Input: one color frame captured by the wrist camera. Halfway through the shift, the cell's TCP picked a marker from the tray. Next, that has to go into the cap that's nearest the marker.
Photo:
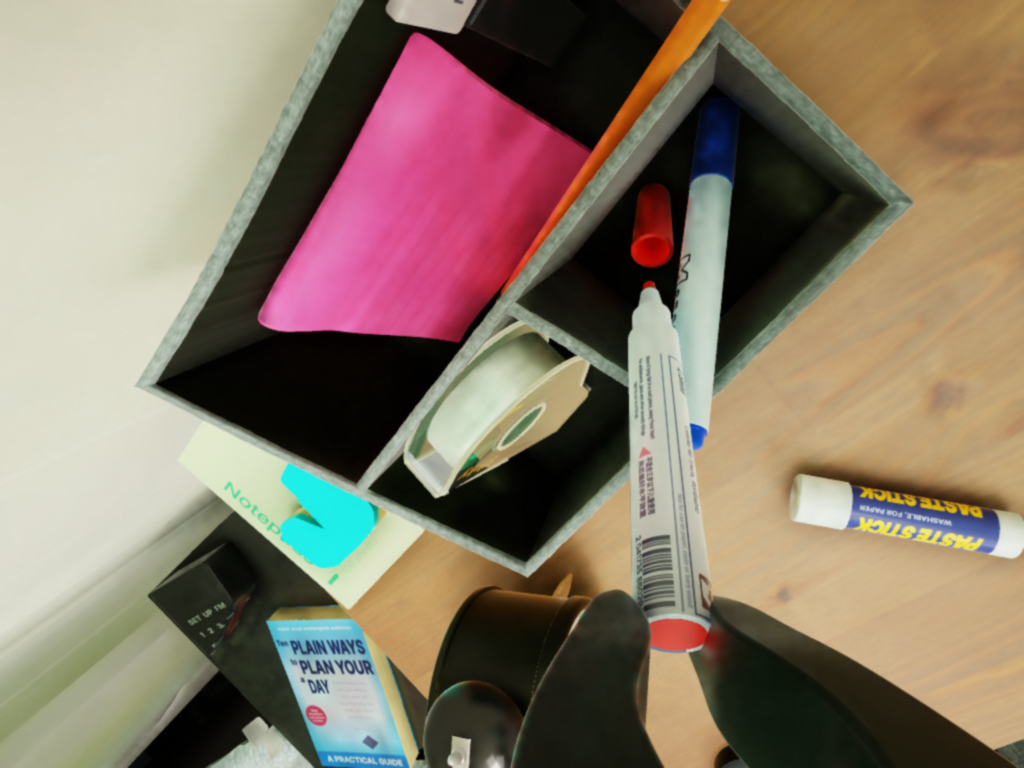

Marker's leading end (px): (649, 284)
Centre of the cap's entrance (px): (652, 251)
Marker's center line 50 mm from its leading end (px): (656, 385)
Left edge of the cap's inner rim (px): (634, 251)
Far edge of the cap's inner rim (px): (651, 264)
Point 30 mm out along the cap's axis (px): (650, 306)
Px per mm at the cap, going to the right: 2.8
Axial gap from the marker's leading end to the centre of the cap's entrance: 23.0 mm
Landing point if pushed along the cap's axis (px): (650, 243)
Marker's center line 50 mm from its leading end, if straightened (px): (644, 396)
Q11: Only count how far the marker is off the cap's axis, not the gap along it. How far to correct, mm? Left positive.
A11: -0.6 mm
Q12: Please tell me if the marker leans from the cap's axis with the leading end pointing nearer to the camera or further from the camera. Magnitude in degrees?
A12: Further, 5 degrees
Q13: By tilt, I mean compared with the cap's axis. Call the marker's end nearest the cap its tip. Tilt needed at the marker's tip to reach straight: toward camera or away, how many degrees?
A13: Toward, 5°
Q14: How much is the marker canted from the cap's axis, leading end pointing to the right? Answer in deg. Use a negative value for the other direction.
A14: -4
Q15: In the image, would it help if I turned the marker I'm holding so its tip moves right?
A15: Yes
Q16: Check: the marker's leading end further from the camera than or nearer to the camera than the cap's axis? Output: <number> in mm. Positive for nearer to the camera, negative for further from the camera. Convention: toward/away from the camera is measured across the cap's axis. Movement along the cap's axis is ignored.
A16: 3.5
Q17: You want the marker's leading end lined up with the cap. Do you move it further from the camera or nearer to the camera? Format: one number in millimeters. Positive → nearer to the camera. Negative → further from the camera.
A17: -3.5
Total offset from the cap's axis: 3.6 mm
